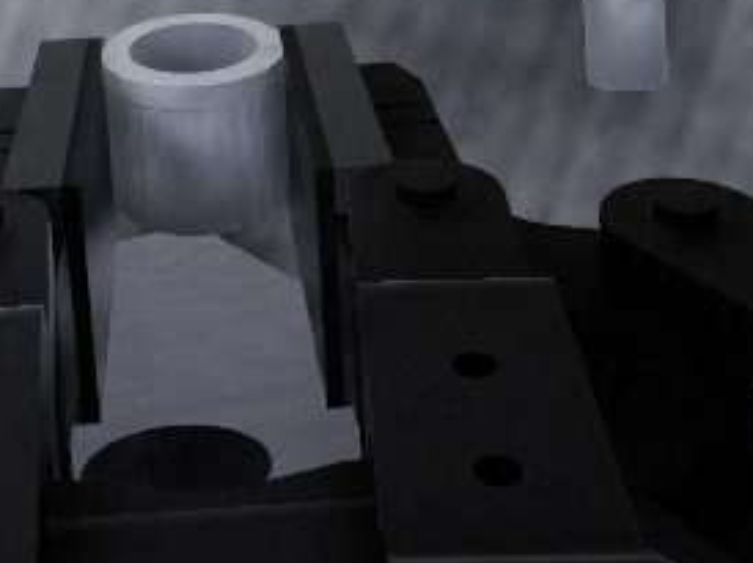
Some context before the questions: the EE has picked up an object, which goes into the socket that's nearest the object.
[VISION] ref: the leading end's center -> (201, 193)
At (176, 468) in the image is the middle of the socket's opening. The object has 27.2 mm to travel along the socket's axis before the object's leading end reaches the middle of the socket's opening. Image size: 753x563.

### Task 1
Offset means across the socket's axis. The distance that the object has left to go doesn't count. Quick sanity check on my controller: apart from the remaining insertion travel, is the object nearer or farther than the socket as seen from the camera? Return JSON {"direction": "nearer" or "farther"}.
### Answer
{"direction": "farther"}
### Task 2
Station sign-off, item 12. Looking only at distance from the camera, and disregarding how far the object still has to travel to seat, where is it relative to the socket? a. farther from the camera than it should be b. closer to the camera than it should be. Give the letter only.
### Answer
a
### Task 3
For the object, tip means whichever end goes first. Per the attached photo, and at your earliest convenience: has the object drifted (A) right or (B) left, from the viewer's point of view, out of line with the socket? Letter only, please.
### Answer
A
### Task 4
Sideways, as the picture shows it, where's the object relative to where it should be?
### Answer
Too far right
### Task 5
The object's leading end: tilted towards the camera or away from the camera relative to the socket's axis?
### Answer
Away
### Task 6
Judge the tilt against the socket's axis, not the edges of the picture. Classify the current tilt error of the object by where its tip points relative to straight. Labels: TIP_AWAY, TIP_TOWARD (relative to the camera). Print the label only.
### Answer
TIP_AWAY
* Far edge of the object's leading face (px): (197, 153)
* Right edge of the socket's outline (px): (272, 460)
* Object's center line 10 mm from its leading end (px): (196, 105)
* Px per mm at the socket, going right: 9.7
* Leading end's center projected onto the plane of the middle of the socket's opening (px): (220, 449)
